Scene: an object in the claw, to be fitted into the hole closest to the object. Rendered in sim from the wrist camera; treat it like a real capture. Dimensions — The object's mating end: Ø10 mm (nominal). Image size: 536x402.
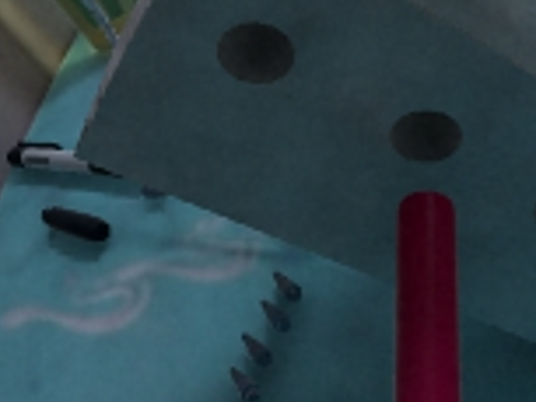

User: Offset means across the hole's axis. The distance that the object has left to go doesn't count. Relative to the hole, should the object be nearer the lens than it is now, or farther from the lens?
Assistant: Nearer
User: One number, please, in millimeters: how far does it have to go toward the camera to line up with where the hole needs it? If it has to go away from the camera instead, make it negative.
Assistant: +3.9 mm
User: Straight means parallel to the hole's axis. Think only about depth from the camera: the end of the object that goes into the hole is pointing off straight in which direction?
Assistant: Toward the camera
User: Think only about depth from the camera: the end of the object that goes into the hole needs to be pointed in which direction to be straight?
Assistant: Away from the camera
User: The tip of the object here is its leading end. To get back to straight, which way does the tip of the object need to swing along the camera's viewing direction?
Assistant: Away from the camera
